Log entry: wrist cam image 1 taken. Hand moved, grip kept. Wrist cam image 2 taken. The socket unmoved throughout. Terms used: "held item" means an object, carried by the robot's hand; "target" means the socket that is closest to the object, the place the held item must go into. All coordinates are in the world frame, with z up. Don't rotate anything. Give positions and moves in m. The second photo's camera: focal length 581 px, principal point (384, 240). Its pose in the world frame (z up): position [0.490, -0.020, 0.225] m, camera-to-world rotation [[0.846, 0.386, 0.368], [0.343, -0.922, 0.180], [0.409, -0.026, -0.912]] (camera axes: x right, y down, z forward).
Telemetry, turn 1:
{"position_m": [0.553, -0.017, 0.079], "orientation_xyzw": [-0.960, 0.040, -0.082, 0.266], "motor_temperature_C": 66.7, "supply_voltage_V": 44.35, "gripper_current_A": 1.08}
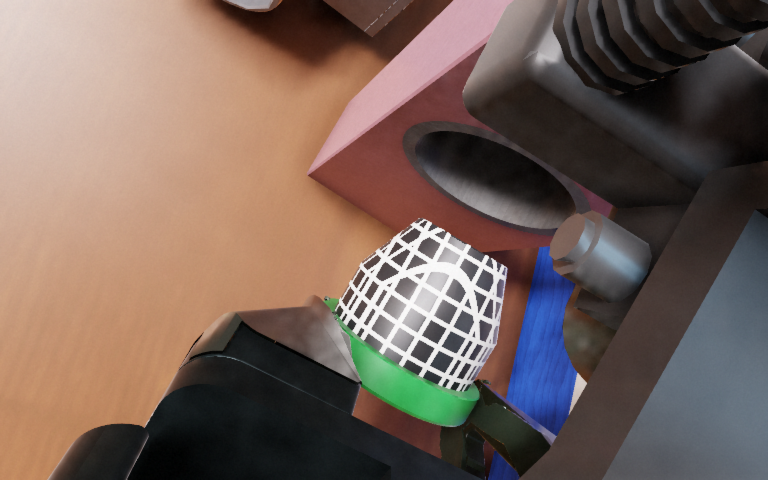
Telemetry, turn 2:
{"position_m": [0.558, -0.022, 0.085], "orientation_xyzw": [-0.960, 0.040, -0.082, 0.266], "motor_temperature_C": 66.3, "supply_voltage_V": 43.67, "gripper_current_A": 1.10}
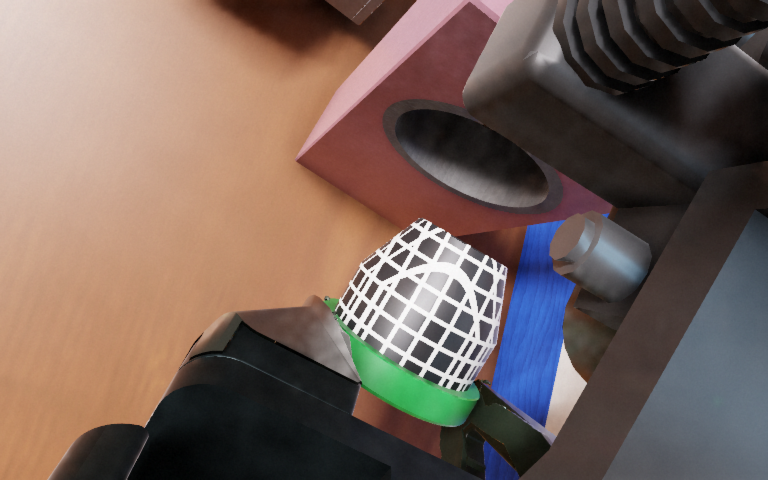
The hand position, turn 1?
[0.553, -0.017, 0.079]
